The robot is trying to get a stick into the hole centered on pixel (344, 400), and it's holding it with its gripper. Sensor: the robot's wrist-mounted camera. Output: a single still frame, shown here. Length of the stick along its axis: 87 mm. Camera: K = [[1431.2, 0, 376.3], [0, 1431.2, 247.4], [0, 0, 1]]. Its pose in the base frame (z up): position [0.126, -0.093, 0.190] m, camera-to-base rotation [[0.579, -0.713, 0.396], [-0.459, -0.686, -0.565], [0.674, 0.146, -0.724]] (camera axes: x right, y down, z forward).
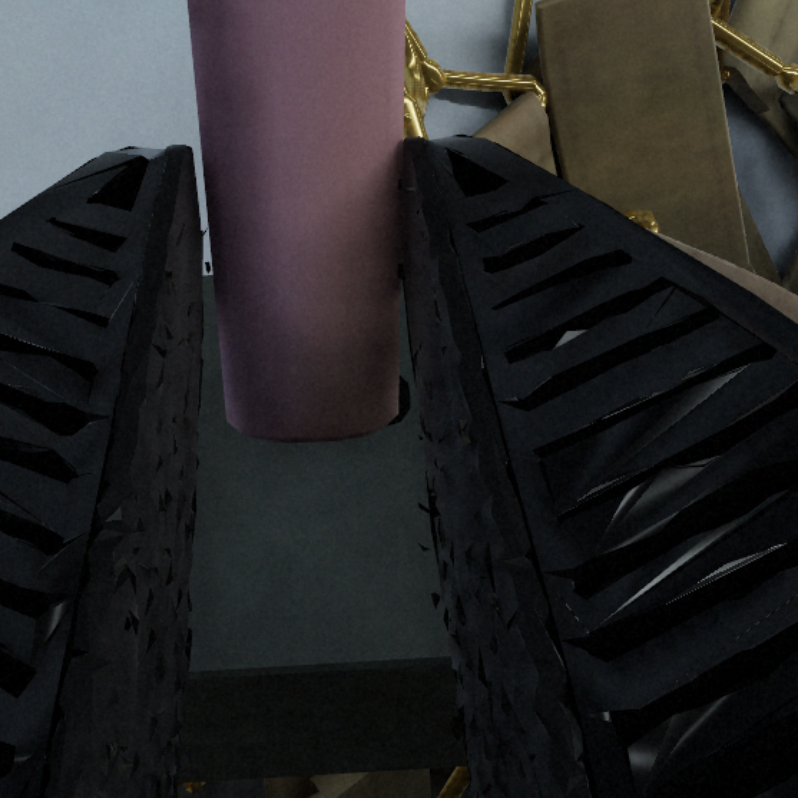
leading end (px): (313, 422)
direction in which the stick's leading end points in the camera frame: [0.00, 0.77, 0.64]
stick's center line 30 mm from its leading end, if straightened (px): (268, 188)
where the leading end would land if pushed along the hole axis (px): (341, 570)
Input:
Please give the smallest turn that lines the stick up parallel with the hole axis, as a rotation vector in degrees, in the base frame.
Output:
[9, -9, 15]
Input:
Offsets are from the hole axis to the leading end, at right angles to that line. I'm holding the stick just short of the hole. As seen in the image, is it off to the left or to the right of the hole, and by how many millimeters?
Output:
To the left, 2.8 mm
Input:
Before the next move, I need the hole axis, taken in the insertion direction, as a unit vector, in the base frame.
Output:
[0.00, -0.85, -0.52]
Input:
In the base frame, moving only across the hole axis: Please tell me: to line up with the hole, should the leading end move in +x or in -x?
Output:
+x
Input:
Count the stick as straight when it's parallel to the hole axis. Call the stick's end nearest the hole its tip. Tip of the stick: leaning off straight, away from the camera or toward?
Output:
Toward
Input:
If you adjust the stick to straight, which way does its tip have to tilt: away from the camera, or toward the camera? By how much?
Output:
Away from the camera, 19 degrees
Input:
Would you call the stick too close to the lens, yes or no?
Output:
Yes
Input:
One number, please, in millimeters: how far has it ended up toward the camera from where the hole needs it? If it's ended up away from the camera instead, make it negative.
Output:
+16.5 mm
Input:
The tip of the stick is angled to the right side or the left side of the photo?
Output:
It is angled to the left side.
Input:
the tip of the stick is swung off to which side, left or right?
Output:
left
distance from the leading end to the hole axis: 16.7 mm
